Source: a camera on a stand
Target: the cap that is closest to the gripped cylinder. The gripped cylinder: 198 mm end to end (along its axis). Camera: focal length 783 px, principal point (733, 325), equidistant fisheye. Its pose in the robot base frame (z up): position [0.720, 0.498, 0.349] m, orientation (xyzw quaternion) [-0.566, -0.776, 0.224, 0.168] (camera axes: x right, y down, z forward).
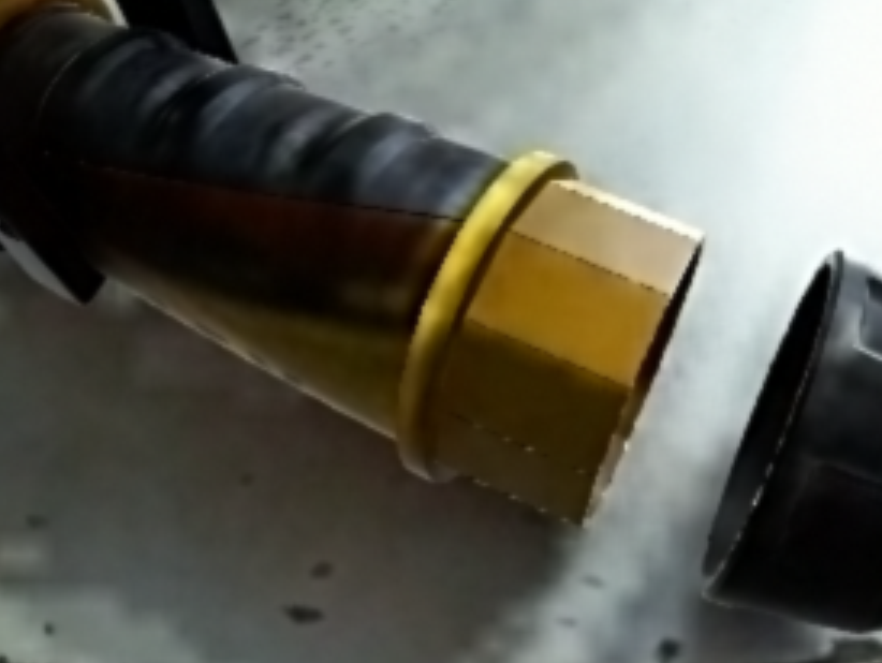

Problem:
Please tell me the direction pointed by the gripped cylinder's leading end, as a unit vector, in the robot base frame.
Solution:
[0.01, 0.98, -0.21]
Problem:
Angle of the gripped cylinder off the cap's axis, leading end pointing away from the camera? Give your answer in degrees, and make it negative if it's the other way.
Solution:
0.1
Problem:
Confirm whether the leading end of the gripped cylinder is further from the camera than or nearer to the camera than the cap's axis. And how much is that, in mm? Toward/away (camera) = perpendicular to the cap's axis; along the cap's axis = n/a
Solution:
Hard to tell from this view: somewhere between 2.0 mm nearer and 17.0 mm further. A closer look or another angle would help.
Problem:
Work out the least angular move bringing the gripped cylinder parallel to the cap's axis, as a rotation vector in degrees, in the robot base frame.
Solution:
[0, 0, 1]
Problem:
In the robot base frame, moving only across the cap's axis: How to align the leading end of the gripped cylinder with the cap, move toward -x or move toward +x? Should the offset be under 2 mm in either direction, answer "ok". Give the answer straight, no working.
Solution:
ok
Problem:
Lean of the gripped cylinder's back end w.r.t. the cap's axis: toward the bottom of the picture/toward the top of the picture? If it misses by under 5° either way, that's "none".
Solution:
none
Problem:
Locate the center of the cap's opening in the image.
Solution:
(765, 420)
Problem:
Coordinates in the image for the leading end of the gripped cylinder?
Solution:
(645, 382)
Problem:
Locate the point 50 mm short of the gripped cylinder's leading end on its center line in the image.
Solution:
(349, 255)
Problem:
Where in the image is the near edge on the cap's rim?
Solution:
(786, 427)
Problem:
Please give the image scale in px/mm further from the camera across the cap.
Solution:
0.7
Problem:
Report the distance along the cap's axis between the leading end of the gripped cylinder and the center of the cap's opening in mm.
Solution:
17.7 mm
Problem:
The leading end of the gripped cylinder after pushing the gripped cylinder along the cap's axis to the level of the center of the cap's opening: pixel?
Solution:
(760, 427)
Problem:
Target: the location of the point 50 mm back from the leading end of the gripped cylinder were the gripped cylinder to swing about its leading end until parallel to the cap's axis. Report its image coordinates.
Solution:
(348, 259)
